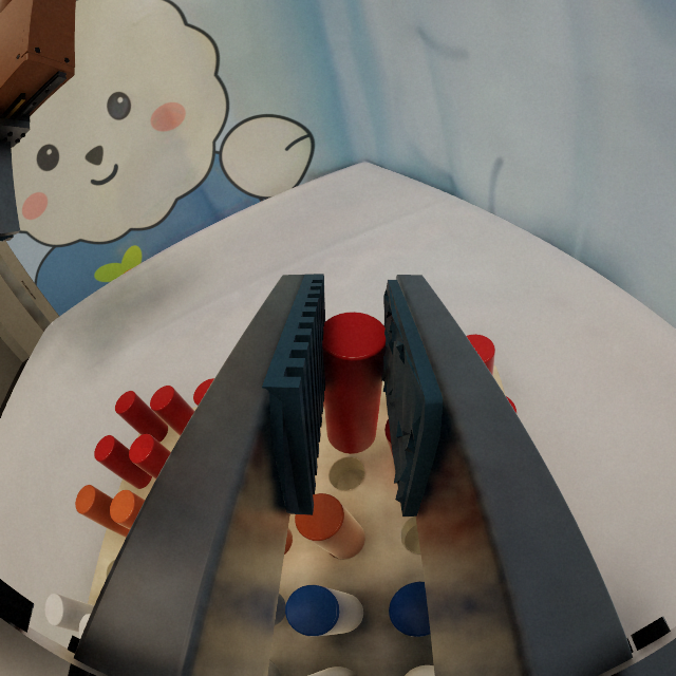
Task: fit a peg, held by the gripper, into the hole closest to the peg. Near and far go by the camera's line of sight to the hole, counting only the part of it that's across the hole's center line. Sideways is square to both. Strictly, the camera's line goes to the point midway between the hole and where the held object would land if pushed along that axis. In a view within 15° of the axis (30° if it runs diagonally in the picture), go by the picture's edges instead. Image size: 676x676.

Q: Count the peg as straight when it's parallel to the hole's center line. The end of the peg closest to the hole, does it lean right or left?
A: It leans left.
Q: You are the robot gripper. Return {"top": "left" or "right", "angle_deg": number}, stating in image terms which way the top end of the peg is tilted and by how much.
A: {"top": "right", "angle_deg": 13}
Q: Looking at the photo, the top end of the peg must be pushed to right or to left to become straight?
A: left
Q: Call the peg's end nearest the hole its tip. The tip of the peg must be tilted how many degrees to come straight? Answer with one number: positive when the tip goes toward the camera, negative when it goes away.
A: +7°
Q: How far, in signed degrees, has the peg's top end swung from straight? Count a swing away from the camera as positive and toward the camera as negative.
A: -7°
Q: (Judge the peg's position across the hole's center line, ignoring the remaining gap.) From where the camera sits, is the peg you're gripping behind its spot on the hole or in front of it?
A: In front
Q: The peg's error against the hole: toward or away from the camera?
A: Toward
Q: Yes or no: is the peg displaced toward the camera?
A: Yes
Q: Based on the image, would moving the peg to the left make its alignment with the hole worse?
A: No
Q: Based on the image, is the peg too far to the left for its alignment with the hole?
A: No
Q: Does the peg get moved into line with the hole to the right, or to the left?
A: left
